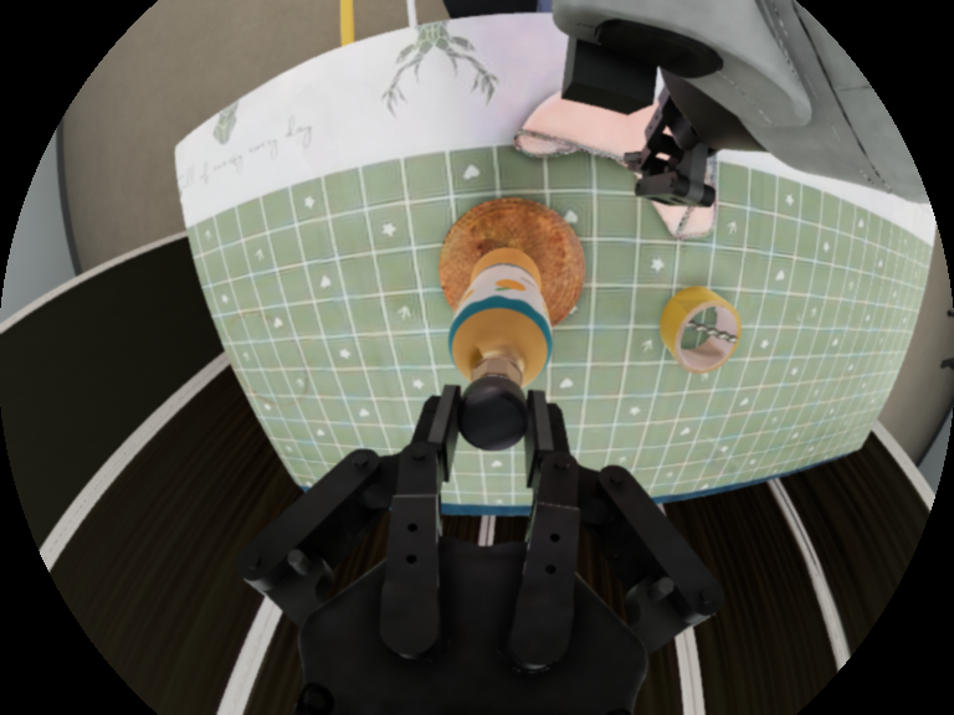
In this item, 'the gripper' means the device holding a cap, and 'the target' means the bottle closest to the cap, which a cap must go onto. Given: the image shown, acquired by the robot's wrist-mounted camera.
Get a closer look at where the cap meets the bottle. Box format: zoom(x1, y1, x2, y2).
zoom(420, 350, 550, 480)
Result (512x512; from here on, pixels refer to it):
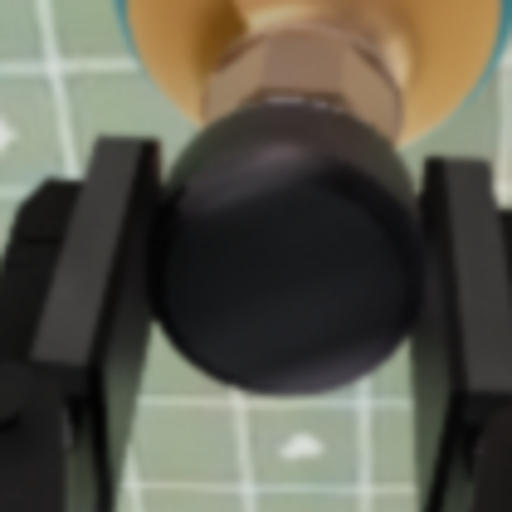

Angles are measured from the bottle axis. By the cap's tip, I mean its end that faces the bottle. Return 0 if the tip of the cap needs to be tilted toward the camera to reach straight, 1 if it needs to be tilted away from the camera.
0

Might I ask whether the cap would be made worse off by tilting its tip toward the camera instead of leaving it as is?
No

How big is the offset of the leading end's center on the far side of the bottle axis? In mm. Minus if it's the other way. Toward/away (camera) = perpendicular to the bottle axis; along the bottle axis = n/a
0.3

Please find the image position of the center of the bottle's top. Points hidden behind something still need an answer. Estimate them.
(297, 170)

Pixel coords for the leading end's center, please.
(290, 211)

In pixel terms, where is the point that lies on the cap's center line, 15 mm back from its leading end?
(284, 278)

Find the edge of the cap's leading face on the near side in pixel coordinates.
(302, 95)

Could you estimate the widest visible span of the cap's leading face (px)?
254 px

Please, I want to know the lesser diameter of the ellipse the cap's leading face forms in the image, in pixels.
223 px

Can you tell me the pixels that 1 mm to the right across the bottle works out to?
8.3

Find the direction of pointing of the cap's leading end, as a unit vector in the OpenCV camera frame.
[0.09, -0.34, 0.94]

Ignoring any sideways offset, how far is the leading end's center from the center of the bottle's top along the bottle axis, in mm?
7.9 mm

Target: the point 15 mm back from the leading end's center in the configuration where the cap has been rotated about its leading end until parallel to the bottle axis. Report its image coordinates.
(281, 297)

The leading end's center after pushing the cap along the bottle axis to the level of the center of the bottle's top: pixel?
(294, 171)
